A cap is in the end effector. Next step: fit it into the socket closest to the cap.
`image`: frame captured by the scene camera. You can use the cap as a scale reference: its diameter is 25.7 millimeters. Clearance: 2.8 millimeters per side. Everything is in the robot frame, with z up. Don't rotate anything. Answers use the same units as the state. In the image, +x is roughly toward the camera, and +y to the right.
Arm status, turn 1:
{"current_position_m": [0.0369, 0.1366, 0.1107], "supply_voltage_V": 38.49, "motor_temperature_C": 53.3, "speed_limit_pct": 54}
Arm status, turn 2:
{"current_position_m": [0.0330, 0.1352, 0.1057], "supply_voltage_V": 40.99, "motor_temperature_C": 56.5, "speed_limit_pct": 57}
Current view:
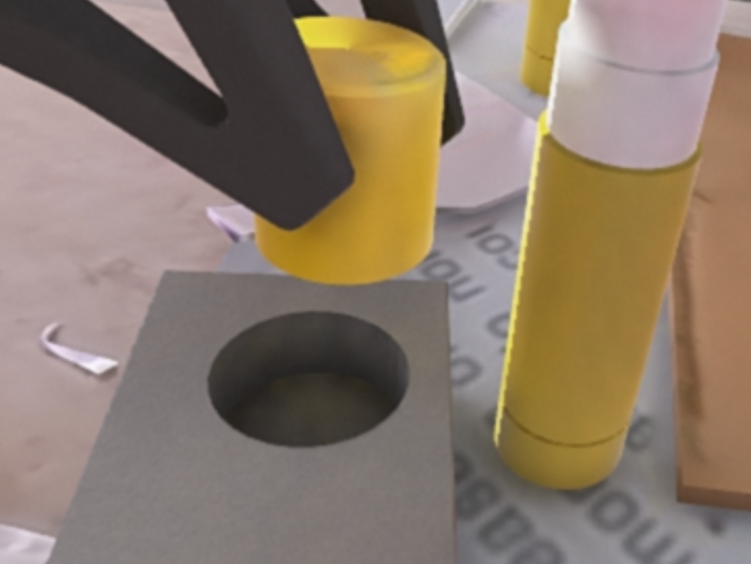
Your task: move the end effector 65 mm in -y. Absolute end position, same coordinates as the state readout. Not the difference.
[0.0330, 0.0702, 0.1057]
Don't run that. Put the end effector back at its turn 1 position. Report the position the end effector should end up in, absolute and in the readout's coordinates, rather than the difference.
[0.0369, 0.1366, 0.1107]
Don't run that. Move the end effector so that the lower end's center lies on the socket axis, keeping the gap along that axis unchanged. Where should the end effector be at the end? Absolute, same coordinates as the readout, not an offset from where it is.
[0.0372, 0.1304, 0.1057]
